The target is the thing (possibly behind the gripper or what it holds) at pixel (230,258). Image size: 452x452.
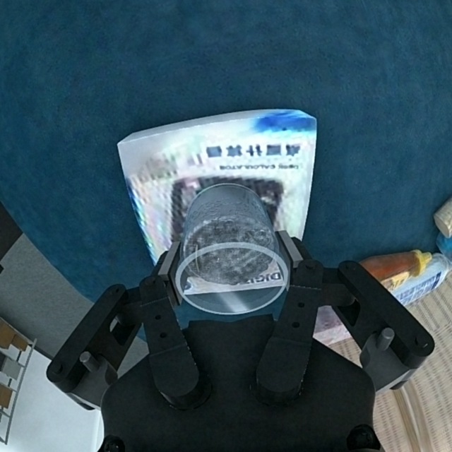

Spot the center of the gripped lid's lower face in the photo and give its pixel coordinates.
[231, 276]
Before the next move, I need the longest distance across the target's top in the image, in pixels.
100 px
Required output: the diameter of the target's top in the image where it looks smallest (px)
73 px
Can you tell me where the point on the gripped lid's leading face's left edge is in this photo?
[178, 279]
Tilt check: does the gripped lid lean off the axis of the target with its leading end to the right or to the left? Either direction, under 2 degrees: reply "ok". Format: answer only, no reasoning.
ok
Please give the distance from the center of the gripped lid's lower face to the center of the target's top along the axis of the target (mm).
11.4 mm
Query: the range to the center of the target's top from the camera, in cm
12.8 cm
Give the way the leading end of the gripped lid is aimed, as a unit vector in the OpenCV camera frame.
[-0.03, -0.59, 0.80]
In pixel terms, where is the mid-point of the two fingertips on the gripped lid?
[230, 251]
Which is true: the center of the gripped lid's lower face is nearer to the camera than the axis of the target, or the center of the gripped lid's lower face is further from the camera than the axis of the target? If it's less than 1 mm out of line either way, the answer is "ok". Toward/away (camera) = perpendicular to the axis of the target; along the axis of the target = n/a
Further
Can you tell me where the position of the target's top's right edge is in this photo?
[279, 253]
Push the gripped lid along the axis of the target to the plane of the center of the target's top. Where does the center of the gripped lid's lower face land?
[230, 261]
